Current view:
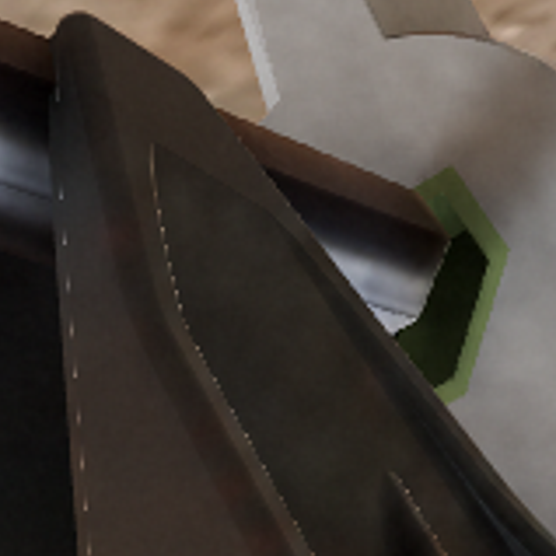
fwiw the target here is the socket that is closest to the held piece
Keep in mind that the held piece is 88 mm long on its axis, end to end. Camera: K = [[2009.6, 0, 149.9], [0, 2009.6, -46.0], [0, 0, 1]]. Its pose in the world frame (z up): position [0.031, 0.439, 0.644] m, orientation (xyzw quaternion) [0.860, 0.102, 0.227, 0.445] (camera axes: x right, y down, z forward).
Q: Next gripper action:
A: Tilt the held piece's back end 6° toward the bottom of the picture and 3° toward the viewer, pivoting on its leading end. Move the held piece 2 mm toward the bottom of the picture. Then slide it straight in.
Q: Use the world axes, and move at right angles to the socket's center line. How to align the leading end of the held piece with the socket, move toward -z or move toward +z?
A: +z
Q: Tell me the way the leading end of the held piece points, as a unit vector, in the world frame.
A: [0.91, -0.40, 0.12]
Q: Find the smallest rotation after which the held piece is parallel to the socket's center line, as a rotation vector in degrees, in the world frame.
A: [3, 6, 1]
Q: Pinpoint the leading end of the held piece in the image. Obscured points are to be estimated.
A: [393, 276]
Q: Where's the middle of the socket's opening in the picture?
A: [404, 308]
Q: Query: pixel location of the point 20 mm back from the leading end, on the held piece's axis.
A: [237, 224]
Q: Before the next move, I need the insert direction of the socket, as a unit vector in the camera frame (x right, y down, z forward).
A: [0.66, 0.21, 0.73]
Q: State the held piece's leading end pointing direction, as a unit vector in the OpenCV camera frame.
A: [0.68, 0.31, 0.67]
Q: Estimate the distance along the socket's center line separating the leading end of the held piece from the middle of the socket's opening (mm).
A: 2 mm
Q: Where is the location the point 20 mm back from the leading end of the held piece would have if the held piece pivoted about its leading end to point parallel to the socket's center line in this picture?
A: [244, 253]
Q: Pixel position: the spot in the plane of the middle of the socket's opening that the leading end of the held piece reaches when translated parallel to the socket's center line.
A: [408, 279]
